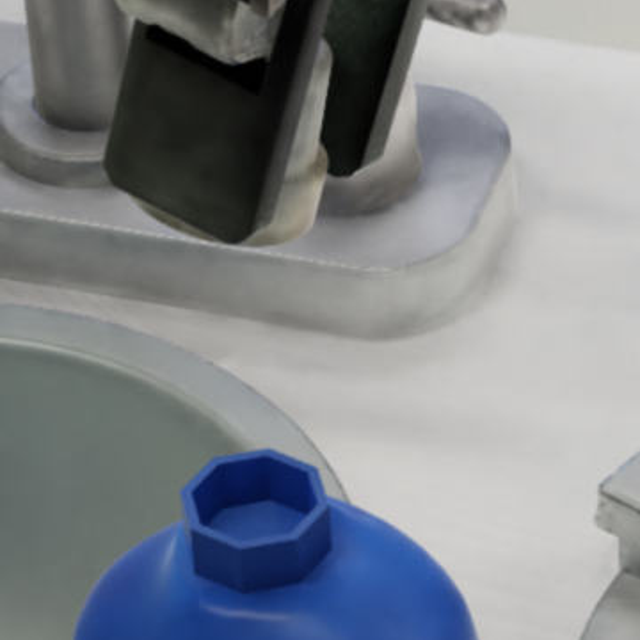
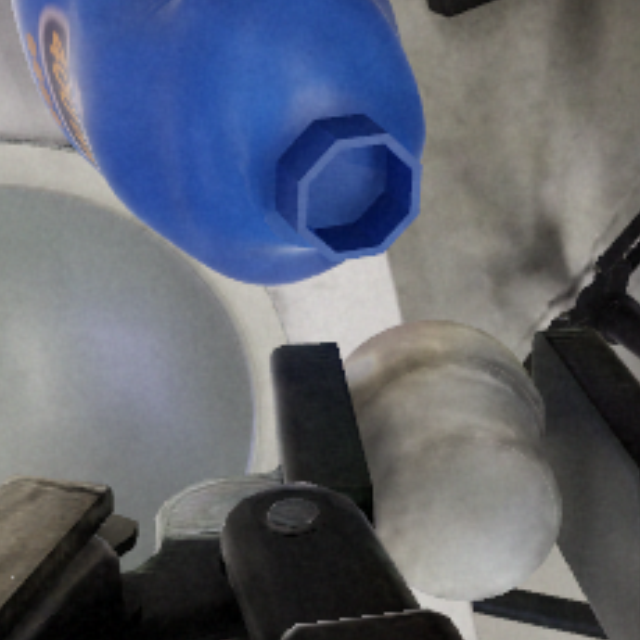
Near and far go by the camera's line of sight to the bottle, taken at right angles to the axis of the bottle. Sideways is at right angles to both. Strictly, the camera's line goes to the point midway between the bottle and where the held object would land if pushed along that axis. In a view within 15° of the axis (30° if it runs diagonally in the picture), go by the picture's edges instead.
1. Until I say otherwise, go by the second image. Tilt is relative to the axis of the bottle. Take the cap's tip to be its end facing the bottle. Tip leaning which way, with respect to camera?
Away from the camera.
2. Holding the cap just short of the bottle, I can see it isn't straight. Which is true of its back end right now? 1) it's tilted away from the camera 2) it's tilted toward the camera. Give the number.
2
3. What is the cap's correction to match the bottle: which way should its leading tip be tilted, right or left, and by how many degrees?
Left, 8 degrees
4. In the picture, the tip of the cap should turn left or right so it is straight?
left
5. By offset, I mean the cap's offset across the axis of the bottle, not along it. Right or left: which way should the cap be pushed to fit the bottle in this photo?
It should be pushed to the right.
